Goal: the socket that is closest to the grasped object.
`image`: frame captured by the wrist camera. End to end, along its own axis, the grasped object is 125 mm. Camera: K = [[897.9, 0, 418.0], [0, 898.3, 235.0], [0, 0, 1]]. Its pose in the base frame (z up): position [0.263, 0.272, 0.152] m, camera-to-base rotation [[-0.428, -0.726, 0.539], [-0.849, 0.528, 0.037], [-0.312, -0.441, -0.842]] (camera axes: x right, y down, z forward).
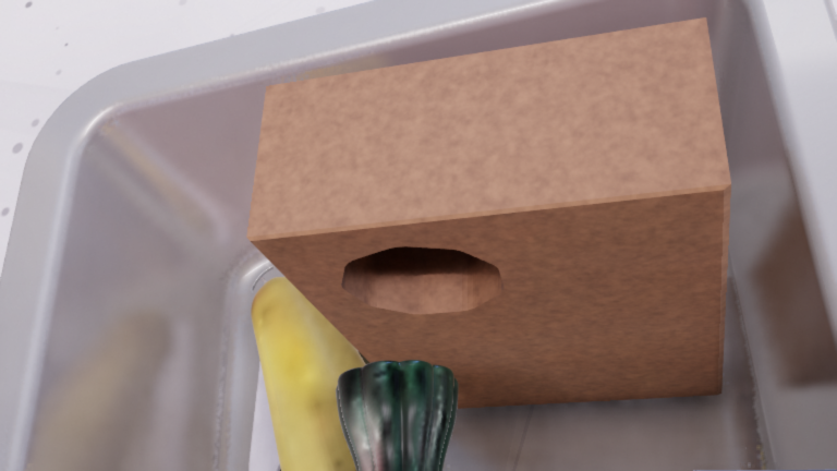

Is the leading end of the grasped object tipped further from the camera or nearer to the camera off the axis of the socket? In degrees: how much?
0°
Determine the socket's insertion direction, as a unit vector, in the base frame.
[0.88, -0.48, 0.00]
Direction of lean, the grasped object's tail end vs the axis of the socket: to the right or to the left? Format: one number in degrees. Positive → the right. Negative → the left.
1
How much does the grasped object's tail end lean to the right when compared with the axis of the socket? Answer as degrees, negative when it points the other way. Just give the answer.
1
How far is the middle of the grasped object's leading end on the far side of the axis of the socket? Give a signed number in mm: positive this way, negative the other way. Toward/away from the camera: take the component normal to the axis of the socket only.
16.5
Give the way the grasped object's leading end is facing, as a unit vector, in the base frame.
[0.88, -0.47, 0.00]
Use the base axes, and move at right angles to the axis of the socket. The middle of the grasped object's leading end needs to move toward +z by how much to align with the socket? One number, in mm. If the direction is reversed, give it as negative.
14.3
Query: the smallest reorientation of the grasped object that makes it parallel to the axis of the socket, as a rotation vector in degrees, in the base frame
[0, 0, -1]
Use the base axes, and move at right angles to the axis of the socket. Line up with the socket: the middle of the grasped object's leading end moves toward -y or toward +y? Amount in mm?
-y, 8.0 mm
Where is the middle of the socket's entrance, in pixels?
[422, 283]
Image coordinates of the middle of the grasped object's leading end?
[398, 375]
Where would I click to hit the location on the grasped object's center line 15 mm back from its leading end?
[395, 455]
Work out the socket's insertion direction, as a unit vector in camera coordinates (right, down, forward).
[0.03, -0.89, 0.46]
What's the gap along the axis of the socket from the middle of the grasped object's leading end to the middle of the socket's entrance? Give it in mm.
11.9 mm
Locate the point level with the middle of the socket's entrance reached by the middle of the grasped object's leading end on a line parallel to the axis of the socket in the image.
[400, 317]
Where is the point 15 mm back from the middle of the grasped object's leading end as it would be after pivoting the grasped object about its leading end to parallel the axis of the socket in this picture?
[394, 455]
